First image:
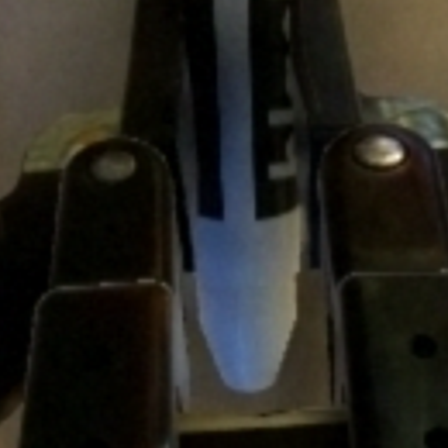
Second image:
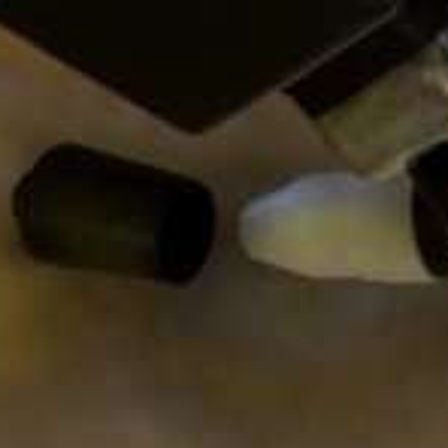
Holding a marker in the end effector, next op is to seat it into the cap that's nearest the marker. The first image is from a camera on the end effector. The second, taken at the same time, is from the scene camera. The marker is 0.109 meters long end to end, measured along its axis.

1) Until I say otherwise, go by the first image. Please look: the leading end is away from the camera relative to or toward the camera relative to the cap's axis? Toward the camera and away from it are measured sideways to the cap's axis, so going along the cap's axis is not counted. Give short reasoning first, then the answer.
The first image: leading end at (249, 377), cap at (298, 424)
The second image: leading end at (255, 230), cap at (187, 234)
Let g be the gap along the axis, d the offset away from the first image's camera, and s the offset to the right in the first image
s ≈ -7.4 mm
In the first image it looks 6.8 mm out along the axis: 0.96 g + 0.29 d + 0.01 s = 6.8
In the second image it looks -2.6 mm across the axis (down is positive): 0.82 d + 0.57 s = -2.6
Solving: g = 6.6 mm, d = 2.0 mm
Answer: away
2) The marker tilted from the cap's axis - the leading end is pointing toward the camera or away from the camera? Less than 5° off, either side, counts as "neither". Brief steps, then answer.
If it were straight, the marker would be seen about 75° from end-on
It's seen about 61° from end-on
Its tail end leans 75 - 61 = 14° toward the camera, so its leading end points away from the camera
Answer: away
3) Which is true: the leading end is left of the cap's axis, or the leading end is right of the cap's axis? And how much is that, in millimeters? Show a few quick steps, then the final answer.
Leading end at (249, 377), cap at (298, 424)
Gap along the axis ≈ 6.6 mm
Pushed straight in, it lands at (250, 421)
Its miss has a component of 48.7 px left
Scale that way ≈ 6.63 px/mm
Offset = 48.7 / 6.63 = 7.3 mm
Answer: left, 7.3 mm
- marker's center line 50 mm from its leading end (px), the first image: (238, 56)
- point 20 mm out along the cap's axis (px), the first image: (296, 291)
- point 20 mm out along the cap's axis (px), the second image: (316, 261)
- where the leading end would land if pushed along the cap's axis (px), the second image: (215, 221)
